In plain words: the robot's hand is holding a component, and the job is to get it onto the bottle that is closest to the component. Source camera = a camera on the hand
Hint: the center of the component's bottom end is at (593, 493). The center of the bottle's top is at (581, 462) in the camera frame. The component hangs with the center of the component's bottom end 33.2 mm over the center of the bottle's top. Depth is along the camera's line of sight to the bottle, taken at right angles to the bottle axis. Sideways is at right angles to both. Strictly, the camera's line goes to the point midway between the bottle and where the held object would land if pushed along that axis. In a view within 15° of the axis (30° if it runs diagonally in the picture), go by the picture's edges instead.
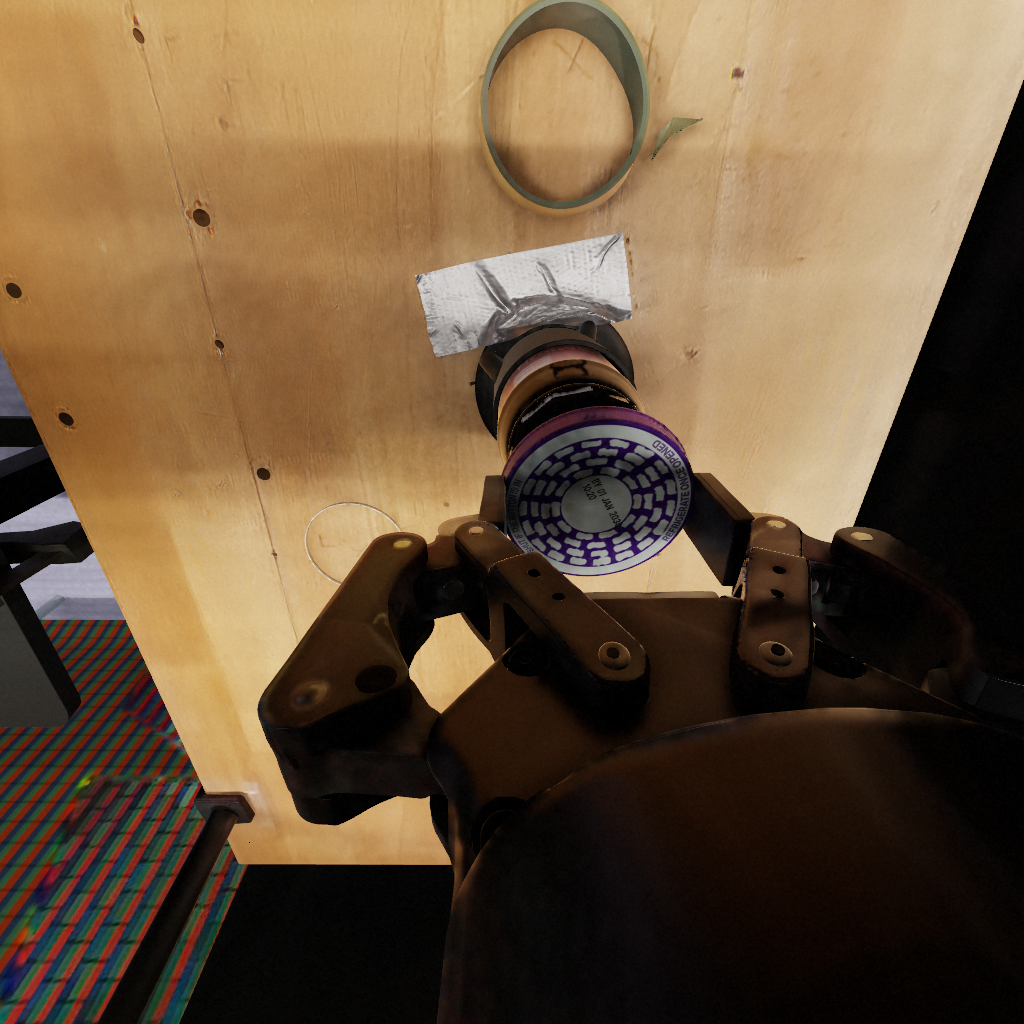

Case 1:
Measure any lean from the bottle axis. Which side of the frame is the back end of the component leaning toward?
Left
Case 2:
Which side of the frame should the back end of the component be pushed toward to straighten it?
Right
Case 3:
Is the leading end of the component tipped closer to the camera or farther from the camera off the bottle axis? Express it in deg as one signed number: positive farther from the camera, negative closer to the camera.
-9
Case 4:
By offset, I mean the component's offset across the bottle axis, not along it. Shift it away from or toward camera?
Away
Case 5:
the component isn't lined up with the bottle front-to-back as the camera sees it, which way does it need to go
back, away from the camera
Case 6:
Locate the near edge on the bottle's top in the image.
(557, 395)
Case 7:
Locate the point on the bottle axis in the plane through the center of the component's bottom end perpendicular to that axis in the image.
(594, 497)
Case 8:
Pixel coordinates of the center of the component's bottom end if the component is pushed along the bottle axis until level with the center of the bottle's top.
(581, 459)
